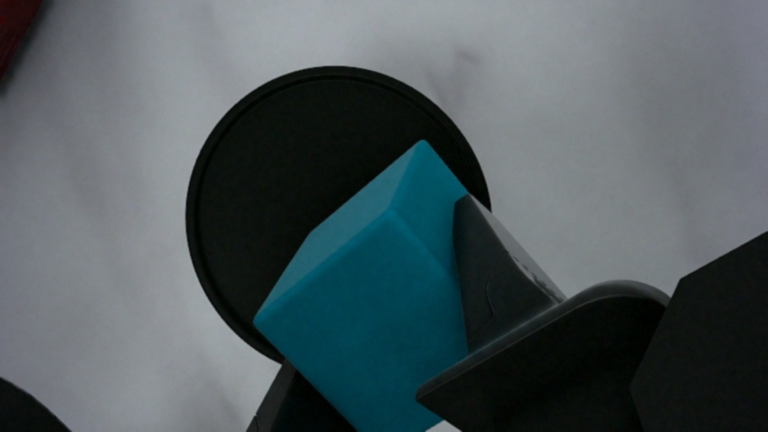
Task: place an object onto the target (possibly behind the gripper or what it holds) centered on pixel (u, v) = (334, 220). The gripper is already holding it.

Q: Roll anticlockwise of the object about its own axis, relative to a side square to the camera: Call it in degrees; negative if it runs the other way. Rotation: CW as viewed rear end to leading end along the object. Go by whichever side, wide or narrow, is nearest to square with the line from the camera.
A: -36
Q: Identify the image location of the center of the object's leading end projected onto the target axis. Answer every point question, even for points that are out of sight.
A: [324, 220]
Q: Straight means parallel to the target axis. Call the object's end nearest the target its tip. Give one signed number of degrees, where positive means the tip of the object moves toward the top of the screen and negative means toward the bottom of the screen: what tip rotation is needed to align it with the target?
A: -25
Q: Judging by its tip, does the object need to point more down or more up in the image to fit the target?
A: down
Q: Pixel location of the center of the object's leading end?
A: [417, 249]
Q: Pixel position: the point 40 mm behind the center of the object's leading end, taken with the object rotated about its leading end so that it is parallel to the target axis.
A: [413, 260]
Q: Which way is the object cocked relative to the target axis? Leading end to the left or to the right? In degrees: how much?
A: Right, 7 deg
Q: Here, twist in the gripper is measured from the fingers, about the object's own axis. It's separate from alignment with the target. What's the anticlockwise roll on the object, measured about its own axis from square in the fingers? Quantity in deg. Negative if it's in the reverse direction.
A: -2
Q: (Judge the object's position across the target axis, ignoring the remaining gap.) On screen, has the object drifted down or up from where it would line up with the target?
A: Down
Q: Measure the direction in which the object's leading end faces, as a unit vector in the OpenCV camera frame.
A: [0.18, -0.42, 0.89]
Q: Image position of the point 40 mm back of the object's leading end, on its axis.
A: [388, 344]
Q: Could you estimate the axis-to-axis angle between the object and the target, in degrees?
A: 26 deg
